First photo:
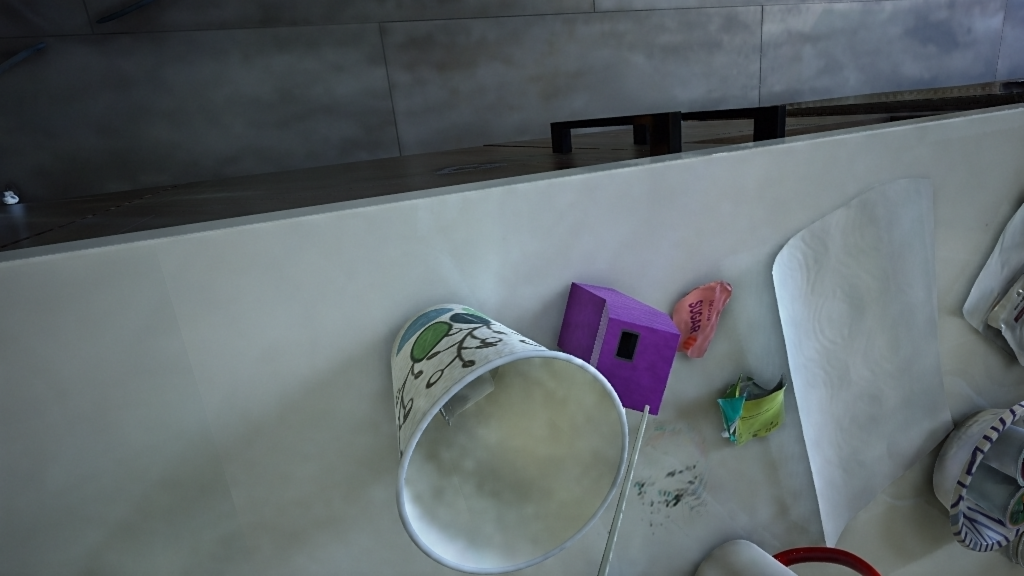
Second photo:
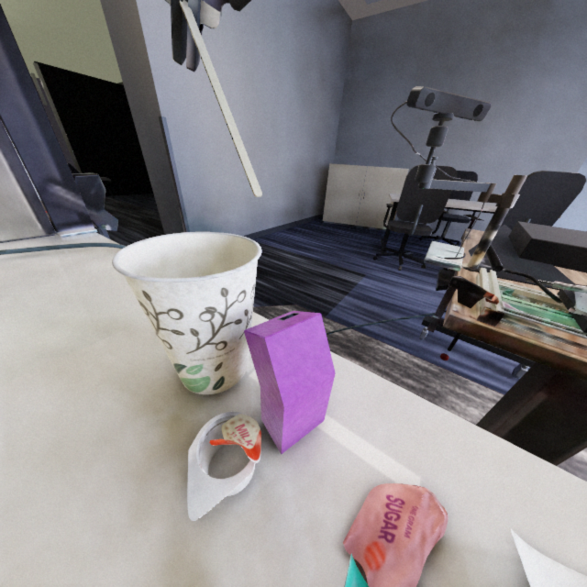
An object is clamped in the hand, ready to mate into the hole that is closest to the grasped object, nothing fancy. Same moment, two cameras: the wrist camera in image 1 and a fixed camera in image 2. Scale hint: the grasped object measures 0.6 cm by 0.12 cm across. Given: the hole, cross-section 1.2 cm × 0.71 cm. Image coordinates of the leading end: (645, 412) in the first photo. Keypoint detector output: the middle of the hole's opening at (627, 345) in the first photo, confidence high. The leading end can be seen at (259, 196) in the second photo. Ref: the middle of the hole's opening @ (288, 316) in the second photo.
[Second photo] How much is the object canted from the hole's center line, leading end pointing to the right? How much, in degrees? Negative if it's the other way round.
6.4

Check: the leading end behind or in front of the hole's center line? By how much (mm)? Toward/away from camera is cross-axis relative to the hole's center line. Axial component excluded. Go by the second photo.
Behind, 1 mm

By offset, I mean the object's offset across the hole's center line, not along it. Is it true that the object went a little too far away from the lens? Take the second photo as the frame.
Yes

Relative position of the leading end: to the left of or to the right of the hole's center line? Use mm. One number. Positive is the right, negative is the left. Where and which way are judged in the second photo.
1

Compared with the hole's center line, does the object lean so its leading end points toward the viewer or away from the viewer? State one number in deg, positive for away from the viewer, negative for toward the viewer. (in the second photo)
-9.4

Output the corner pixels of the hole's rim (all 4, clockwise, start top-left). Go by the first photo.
(622, 331), (638, 334), (631, 360), (615, 356)

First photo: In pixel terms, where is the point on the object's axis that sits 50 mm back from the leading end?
(623, 495)

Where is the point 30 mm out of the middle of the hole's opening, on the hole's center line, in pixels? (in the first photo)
(632, 366)

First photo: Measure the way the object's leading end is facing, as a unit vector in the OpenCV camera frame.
[0.33, -0.14, 0.93]

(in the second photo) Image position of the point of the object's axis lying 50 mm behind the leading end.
(230, 123)

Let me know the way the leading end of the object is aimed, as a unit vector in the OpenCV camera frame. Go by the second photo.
[0.36, 0.93, -0.03]

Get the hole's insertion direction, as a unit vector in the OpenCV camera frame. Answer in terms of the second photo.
[0.25, 0.96, 0.13]

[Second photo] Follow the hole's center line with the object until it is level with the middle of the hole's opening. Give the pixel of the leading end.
(290, 315)

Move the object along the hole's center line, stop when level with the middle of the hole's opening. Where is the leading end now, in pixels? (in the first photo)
(627, 342)
